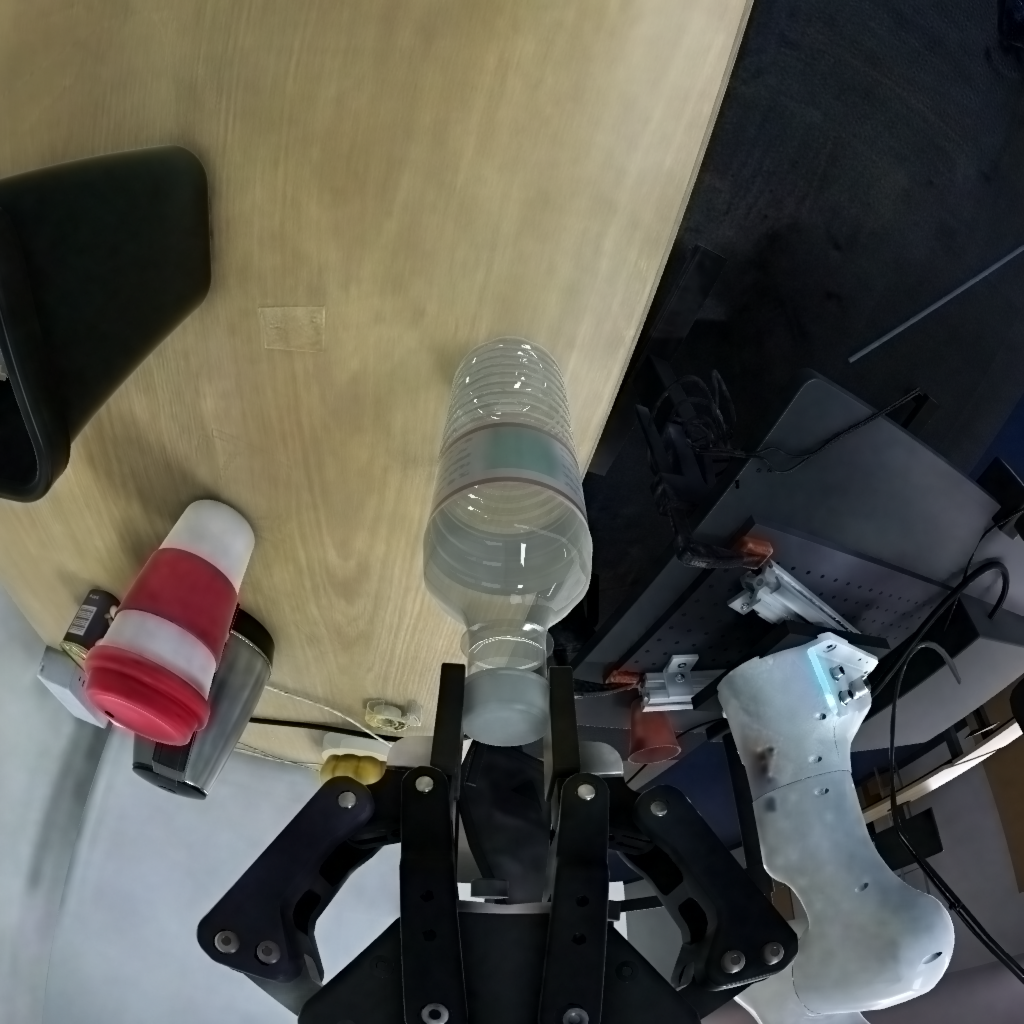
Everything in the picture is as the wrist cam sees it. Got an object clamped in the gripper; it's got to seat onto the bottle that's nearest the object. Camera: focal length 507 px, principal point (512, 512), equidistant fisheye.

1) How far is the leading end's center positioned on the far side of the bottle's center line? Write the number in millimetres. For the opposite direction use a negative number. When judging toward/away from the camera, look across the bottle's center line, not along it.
-0.3
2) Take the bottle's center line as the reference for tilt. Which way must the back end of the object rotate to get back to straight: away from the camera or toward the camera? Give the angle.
Away from the camera, 5.5°
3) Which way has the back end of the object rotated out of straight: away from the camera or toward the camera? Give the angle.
Toward the camera, 5.5°
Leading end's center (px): (505, 693)
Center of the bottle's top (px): (506, 657)
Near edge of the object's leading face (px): (505, 666)
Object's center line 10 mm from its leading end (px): (504, 721)
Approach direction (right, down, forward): [0.00, -0.68, 0.73]
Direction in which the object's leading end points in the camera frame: [0.01, -0.61, 0.79]
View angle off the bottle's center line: 59.4°
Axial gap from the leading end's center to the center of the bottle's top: 13.4 mm
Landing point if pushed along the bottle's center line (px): (505, 656)
